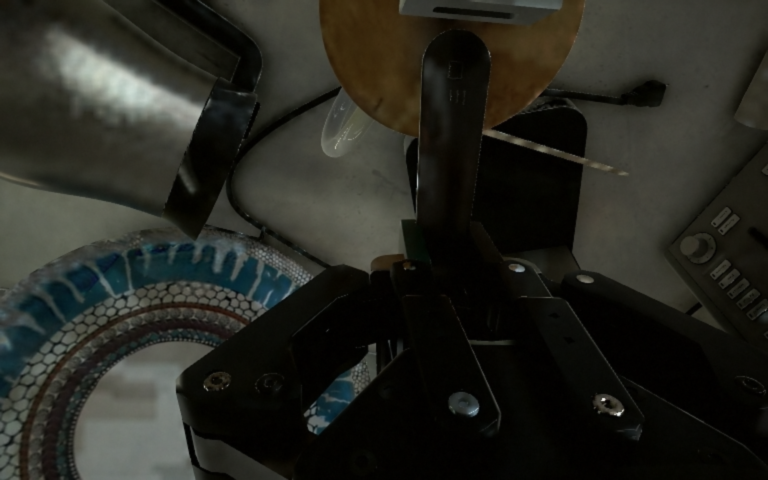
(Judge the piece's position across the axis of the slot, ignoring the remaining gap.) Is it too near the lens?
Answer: Yes
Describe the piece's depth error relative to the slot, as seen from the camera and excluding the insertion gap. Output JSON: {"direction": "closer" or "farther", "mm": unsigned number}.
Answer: {"direction": "closer", "mm": 2.3}
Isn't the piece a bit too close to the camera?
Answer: Yes
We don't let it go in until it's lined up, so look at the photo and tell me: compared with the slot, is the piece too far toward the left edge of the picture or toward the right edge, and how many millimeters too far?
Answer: Toward the left edge, 4.7 mm
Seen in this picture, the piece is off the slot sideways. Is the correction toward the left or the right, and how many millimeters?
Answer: Toward the right, 4.7 mm
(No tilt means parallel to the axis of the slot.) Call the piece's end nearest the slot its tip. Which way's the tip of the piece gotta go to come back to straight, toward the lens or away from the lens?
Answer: Toward
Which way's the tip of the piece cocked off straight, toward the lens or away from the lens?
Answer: Away
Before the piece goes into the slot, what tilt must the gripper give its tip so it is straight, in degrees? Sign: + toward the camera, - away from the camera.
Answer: +7°
